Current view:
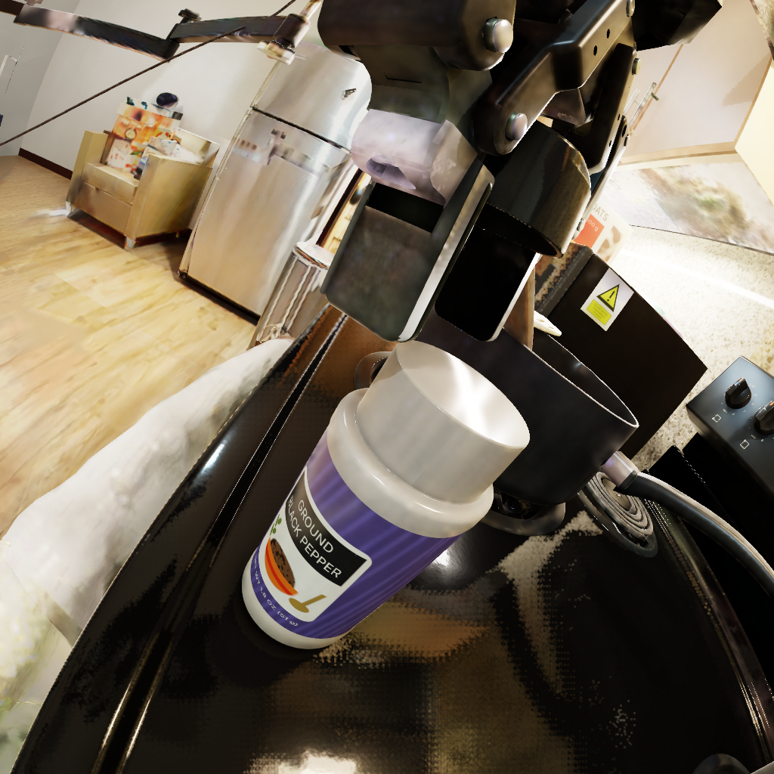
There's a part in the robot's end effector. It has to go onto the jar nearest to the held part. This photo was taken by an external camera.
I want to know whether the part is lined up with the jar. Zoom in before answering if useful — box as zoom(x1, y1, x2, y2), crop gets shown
zoom(190, 30, 660, 500)
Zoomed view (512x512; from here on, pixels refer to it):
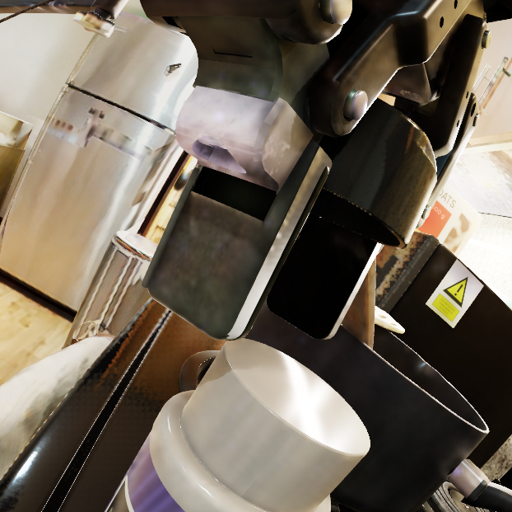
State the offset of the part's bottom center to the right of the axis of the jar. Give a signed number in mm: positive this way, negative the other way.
-20.4
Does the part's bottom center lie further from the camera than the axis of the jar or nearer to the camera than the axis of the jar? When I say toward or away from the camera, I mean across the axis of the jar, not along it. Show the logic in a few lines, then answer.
Bottom at (316, 203), jar at (301, 391)
Gap along the axis ≈ 35.4 mm
Pushed straight on, it lands at (236, 328)
Its miss has a component of 14.8 px further from the camera
Scale that way ≈ 1.26 px/mm
Offset = 14.8 / 1.26 = 11.7 mm
Final answer: further
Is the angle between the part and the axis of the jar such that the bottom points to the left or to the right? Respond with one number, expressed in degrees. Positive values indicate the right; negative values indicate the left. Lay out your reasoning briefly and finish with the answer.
Bottom at (316, 203)
10 mm back along its center line: (334, 166)
If it were straight, that would be at (339, 168)
The difference has a component of 5.4 px to the left
At about 4.42 px/mm, that's 5.4 / 4.42 = 1.2 mm
Its upper end leans asin(1.2 / 10) = 7° that way, so its bottom points to the right
Final answer: 7
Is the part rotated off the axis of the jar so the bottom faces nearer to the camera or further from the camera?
nearer
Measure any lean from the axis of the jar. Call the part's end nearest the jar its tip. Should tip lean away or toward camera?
away
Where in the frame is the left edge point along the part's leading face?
(228, 165)
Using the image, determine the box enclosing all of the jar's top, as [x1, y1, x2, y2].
[223, 337, 371, 454]
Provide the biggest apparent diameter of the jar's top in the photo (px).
179 px
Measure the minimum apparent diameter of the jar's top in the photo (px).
57 px
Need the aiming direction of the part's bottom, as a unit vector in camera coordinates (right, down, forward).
[-0.41, 0.84, 0.35]
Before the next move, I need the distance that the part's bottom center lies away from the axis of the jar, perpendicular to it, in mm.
23.5 mm
